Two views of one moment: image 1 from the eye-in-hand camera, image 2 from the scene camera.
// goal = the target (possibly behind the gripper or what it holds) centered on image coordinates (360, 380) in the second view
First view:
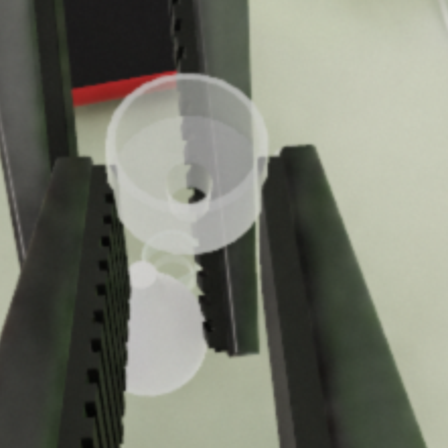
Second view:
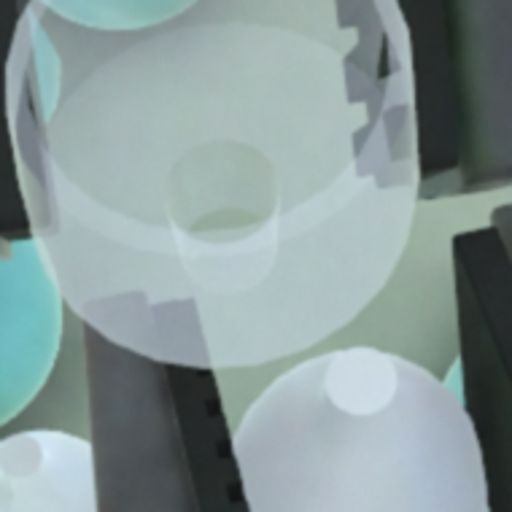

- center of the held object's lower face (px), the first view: (189, 204)
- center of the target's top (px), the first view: (141, 274)
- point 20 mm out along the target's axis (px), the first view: (132, 206)
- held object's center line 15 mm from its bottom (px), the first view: (187, 148)
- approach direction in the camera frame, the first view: [-0.06, 0.52, 0.85]
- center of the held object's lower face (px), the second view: (228, 250)
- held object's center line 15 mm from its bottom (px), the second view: (209, 92)
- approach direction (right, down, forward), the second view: [0.06, 0.18, 0.98]
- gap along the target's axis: 20.9 mm
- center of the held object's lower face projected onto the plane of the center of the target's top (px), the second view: (242, 391)
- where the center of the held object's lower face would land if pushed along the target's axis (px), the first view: (191, 275)

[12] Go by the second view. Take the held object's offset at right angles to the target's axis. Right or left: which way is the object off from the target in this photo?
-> It's off to the left.

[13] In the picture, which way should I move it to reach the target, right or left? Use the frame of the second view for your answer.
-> right

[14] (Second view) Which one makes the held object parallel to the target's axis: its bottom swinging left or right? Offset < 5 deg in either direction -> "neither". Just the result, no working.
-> neither

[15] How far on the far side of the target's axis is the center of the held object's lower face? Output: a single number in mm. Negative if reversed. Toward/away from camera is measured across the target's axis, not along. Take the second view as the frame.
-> -0.4

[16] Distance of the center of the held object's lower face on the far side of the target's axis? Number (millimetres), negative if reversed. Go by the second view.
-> -0.4

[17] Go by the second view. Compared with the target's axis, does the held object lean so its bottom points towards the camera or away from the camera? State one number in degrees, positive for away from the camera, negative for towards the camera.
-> -5
